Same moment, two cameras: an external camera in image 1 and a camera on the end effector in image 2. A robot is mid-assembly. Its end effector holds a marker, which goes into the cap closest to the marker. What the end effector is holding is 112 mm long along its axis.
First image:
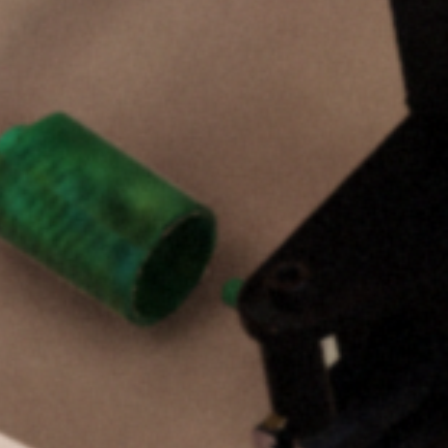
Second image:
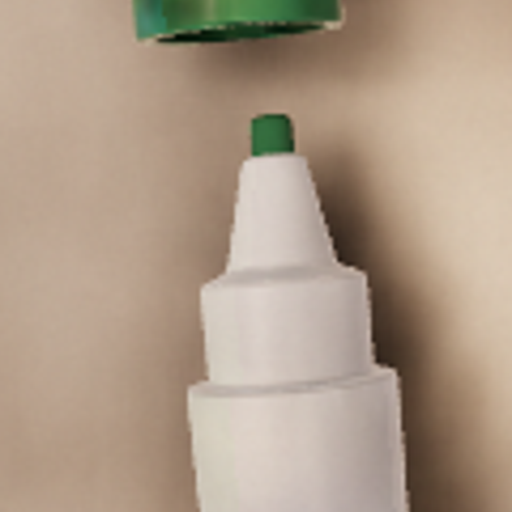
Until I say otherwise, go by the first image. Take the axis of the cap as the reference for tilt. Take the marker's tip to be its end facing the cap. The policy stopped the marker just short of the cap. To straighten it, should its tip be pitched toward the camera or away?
Its tip should be pitched toward the camera.

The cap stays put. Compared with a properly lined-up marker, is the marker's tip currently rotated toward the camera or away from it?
The tip is rotated 8° away from the camera.

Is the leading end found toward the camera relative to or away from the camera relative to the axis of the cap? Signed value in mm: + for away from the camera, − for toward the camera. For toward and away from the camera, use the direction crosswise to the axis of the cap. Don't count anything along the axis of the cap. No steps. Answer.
1.3
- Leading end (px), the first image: [228, 289]
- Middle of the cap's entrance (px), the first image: [173, 267]
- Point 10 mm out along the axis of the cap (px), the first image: [236, 308]
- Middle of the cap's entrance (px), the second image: [240, 33]
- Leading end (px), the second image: [270, 116]
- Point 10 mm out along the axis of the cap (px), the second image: [249, 152]
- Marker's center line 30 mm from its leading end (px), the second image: [300, 473]
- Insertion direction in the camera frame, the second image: [-0.07, -0.95, -0.31]
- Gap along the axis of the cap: 7.1 mm
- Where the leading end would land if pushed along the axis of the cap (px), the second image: [263, 31]
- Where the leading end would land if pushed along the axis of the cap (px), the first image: [183, 260]
